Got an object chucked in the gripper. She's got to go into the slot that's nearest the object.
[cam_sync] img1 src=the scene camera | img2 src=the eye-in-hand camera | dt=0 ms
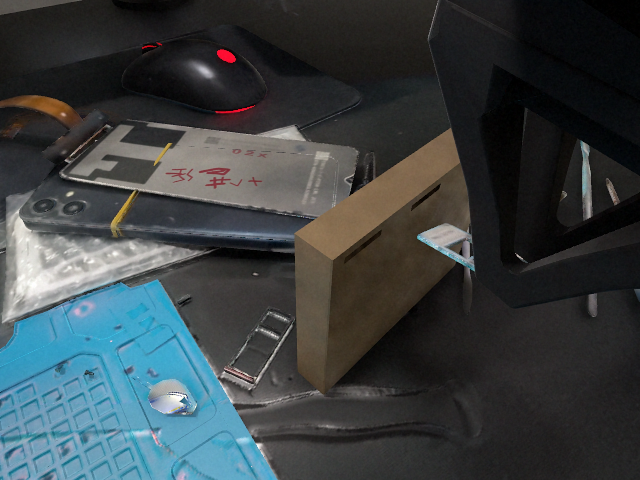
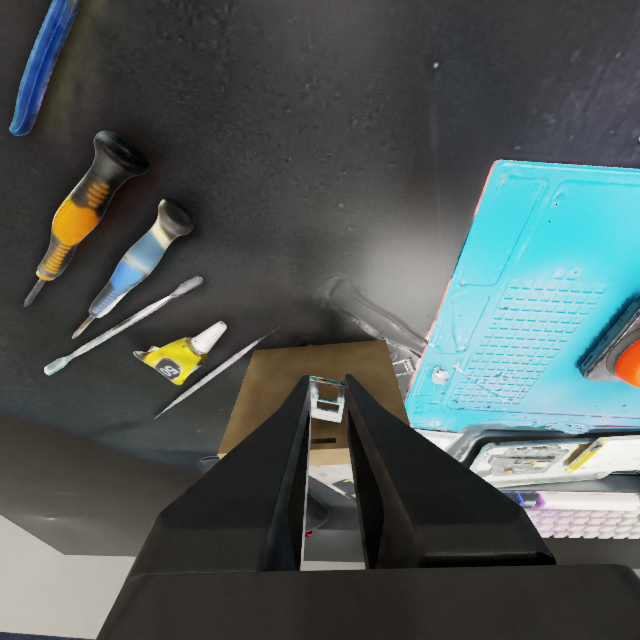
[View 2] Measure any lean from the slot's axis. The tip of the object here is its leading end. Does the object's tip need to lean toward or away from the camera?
It needs to lean toward the camera.
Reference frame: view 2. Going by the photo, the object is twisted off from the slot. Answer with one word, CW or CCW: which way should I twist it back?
CCW
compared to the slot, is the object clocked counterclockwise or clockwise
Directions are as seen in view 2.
clockwise
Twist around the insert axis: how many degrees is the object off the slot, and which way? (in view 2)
10°, clockwise
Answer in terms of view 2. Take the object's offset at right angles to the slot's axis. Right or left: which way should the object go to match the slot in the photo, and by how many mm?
Left, 5.9 mm
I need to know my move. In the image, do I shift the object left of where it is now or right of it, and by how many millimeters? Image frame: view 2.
Left of it, 5.9 mm
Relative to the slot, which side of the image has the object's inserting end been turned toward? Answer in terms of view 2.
Left
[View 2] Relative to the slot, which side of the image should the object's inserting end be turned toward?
Right
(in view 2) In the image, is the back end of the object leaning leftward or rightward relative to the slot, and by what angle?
Rightward, 6°
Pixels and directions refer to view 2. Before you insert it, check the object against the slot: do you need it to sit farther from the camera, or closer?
Closer
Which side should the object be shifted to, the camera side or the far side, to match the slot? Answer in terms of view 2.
The camera side, 6.9 mm.
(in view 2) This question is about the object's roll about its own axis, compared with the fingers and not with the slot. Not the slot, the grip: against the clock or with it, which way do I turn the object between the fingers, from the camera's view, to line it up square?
against
